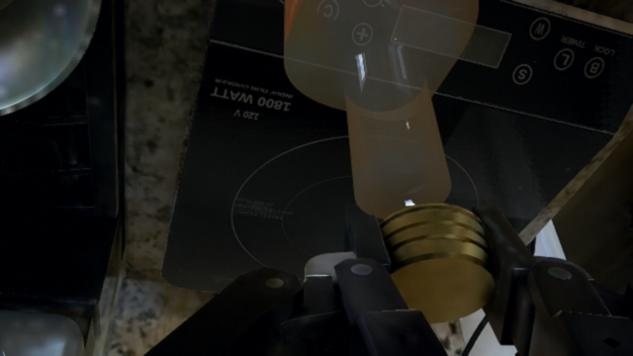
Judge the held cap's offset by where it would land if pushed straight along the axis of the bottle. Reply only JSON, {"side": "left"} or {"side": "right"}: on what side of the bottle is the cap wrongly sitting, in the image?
{"side": "right"}

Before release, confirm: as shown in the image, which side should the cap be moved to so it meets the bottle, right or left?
Left

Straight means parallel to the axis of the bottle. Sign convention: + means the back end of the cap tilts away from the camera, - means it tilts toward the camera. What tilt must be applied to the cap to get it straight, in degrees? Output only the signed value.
+4

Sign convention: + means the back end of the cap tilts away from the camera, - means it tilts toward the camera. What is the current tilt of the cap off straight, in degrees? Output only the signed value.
-4

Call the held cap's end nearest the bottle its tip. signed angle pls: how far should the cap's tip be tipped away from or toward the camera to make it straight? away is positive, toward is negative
-4°

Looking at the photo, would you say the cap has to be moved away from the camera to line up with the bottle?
No
